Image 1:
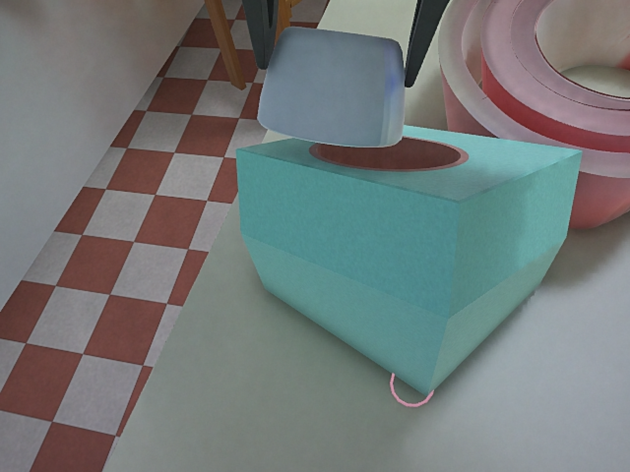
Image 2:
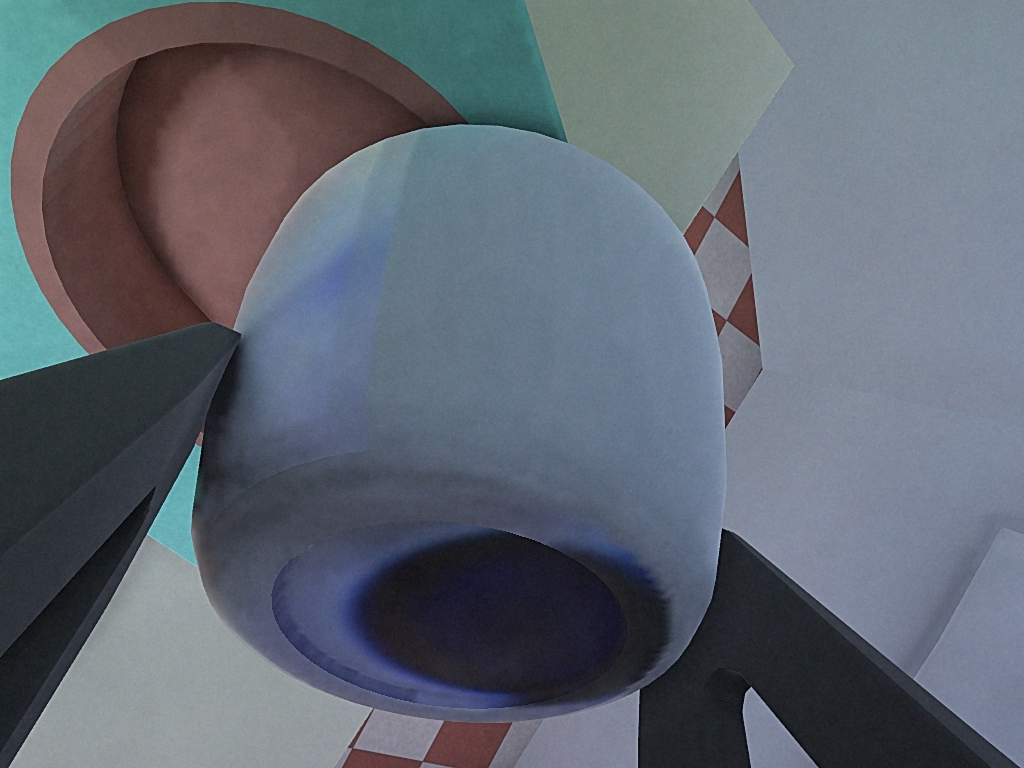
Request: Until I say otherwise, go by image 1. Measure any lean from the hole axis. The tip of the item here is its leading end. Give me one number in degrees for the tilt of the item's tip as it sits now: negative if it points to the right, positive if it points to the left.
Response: +7°
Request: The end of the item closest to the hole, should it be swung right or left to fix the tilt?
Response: It should be swung right.
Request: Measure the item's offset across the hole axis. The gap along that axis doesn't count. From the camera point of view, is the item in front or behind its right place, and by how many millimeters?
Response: In front, 10 mm
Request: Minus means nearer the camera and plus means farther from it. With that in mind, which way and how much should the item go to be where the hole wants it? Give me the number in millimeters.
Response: +10 mm
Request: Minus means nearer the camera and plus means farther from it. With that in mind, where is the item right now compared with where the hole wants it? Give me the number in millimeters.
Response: -10 mm
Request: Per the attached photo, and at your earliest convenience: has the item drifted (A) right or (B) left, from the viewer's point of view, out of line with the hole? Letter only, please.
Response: B
